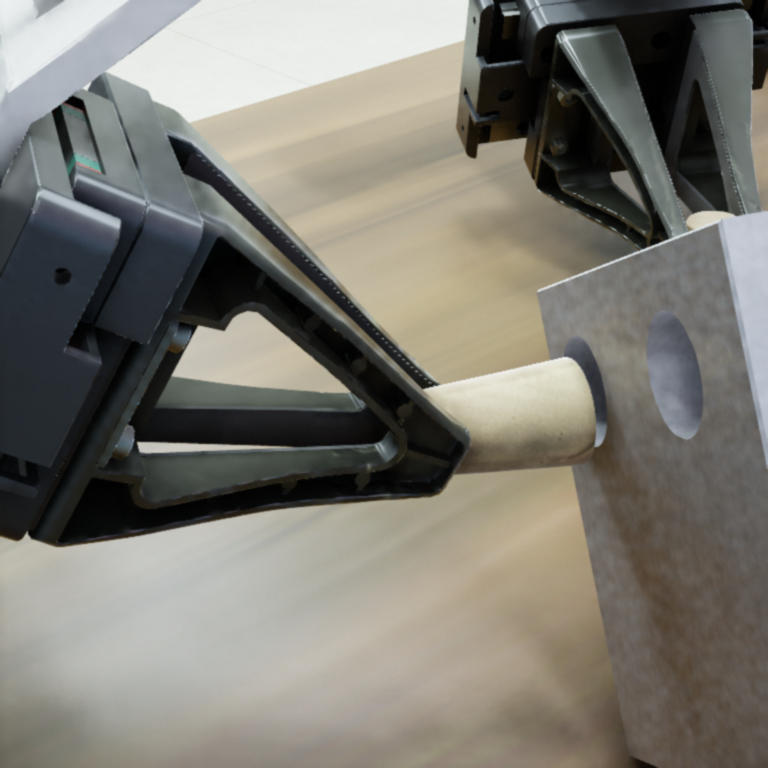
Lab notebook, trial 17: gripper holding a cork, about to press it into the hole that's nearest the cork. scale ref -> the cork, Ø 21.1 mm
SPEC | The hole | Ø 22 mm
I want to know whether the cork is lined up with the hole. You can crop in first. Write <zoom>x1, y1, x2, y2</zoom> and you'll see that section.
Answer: <zoom>410, 310, 680, 580</zoom>
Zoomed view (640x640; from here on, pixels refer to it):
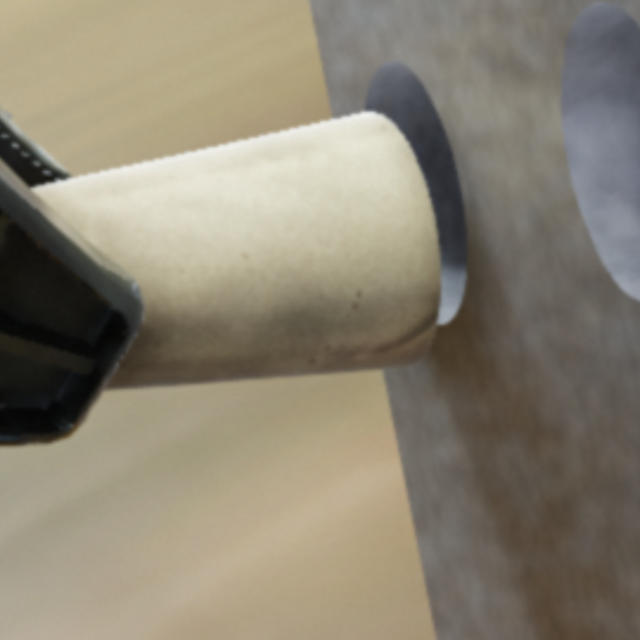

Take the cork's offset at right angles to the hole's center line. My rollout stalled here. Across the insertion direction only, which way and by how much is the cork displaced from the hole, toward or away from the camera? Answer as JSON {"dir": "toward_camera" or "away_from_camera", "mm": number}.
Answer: {"dir": "toward_camera", "mm": 2}

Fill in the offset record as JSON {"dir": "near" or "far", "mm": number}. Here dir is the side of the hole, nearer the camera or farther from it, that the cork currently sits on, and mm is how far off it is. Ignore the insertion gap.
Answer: {"dir": "near", "mm": 2}

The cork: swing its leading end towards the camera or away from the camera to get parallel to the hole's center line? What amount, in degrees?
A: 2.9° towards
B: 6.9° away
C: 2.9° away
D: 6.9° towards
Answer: A

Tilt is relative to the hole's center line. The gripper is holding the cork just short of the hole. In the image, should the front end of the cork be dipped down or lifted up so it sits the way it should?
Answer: up

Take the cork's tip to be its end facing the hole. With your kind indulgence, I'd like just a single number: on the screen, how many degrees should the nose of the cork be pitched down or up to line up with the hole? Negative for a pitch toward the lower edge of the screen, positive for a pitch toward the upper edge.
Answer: +2.6°
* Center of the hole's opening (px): (413, 192)
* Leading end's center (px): (389, 239)
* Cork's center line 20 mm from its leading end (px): (159, 274)
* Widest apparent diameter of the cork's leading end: 258 px
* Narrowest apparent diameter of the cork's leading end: 97 px
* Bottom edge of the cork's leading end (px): (410, 367)
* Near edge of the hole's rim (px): (460, 183)
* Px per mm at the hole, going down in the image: 12.2
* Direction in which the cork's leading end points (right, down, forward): [0.95, -0.14, 0.27]
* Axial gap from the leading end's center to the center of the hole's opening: 4 mm
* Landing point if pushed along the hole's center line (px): (429, 231)
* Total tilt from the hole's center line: 3.8°
